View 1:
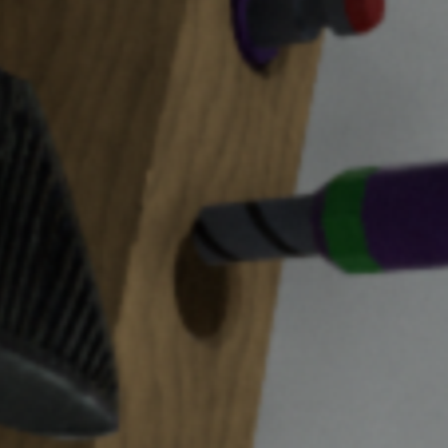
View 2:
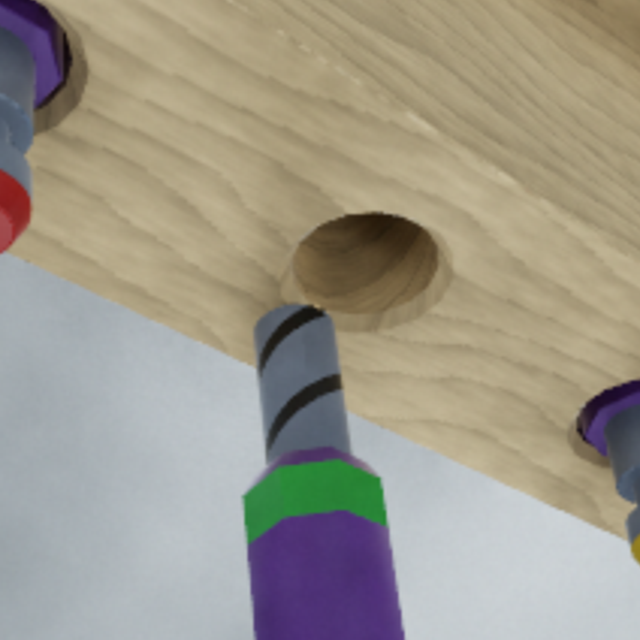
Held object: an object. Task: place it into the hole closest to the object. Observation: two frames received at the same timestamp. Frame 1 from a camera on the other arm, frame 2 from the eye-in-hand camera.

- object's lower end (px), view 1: (193, 236)
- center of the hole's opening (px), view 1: (208, 284)
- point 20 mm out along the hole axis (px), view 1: (322, 273)
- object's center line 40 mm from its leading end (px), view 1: (435, 214)
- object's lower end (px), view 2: (291, 311)
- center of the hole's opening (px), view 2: (366, 275)
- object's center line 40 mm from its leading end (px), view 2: (328, 621)
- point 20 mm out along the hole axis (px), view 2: (386, 418)
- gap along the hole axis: 1.5 mm
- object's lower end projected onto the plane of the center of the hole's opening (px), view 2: (290, 301)
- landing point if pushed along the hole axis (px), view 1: (185, 237)
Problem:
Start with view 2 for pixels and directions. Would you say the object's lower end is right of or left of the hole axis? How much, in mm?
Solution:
left, 8.7 mm
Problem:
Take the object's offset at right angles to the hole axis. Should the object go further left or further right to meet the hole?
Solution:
right
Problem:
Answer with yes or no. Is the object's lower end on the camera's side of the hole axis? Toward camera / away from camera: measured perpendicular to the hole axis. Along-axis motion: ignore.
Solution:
no
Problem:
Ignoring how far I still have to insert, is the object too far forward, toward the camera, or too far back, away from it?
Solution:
It's too far back.
